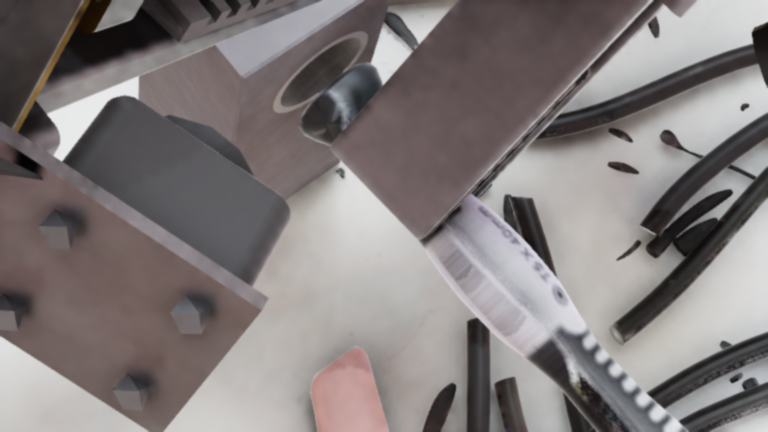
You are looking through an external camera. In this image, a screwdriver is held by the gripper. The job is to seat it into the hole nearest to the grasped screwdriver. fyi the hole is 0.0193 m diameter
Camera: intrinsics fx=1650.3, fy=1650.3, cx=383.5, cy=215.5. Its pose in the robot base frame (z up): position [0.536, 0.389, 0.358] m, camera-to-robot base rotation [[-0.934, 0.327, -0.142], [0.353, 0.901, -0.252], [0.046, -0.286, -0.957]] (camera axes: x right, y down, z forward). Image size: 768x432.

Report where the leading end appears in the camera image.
[330, 90]
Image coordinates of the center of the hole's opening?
[320, 72]
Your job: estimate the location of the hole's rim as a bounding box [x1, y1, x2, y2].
[280, 37, 360, 107]
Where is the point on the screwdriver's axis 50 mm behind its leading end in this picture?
[511, 287]
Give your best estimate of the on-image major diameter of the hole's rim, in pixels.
102 px
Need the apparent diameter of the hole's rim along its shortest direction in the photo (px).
29 px
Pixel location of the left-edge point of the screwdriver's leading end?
[294, 123]
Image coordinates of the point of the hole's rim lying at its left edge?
[281, 105]
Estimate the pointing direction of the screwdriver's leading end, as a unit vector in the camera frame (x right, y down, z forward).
[-0.67, -0.73, 0.10]
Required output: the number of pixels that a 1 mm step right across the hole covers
5.3
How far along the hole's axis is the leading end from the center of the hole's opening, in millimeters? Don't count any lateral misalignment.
4.7 mm
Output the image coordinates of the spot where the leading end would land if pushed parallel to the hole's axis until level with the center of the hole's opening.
[314, 71]
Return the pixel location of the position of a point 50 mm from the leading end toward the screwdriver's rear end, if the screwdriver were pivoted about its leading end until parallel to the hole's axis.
[500, 294]
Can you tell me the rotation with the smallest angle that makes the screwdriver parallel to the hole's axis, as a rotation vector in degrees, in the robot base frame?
[5, 1, -4]
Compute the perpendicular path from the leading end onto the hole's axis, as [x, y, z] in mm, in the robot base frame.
[-1.5, -0.5, -2.8]
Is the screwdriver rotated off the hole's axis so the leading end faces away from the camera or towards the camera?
towards
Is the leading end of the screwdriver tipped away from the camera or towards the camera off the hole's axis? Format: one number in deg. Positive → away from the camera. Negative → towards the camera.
-6
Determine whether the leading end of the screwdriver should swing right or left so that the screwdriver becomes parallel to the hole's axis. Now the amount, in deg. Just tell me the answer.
right, 3°
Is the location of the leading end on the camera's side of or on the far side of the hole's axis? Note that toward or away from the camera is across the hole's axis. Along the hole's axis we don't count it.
camera's side
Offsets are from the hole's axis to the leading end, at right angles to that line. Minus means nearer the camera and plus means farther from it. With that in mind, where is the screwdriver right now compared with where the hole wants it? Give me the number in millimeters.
-3.1 mm
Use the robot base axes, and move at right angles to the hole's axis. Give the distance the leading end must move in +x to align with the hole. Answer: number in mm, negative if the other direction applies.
-1.5
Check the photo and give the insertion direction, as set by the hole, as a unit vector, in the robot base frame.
[0.31, -0.95, 0.00]
